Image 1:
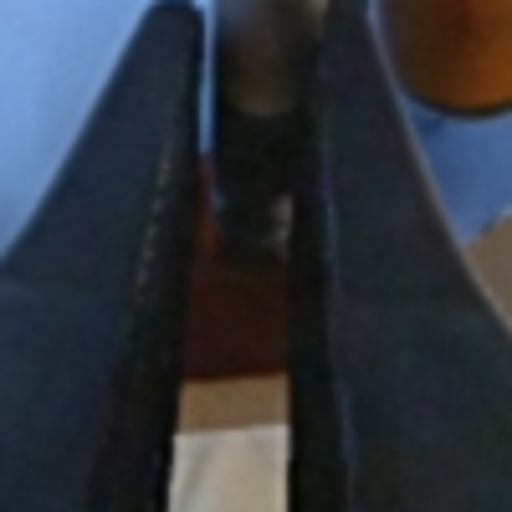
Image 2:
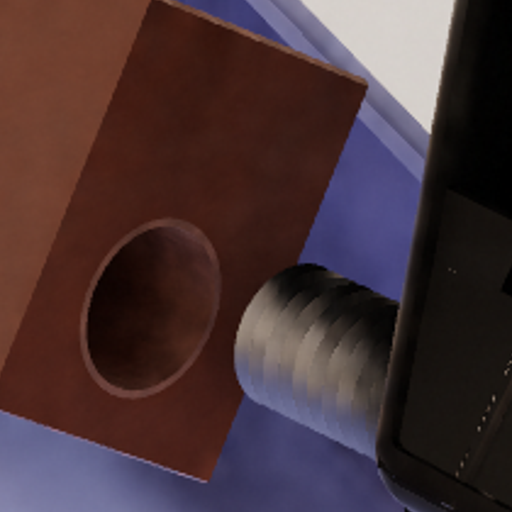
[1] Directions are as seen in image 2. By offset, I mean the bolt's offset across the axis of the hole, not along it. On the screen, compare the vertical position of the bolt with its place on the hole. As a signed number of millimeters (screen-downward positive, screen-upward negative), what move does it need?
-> +1.9 mm

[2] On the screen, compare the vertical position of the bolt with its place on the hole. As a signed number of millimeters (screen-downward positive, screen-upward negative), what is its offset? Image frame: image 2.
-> -1.9 mm
